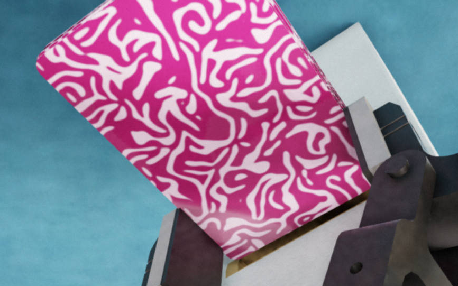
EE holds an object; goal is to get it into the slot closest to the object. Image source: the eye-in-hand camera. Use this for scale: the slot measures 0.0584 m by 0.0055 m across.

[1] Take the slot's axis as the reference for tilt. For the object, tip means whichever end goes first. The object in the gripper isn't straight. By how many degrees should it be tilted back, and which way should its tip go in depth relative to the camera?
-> 4°, tip toward the camera

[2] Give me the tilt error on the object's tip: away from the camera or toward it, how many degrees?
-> Away from the camera, 4°
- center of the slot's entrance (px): (312, 223)
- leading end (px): (308, 218)
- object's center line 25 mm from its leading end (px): (265, 166)
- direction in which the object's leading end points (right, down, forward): [0.56, 0.65, 0.51]
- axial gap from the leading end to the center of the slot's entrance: 2.3 mm
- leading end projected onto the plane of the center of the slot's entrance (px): (312, 222)
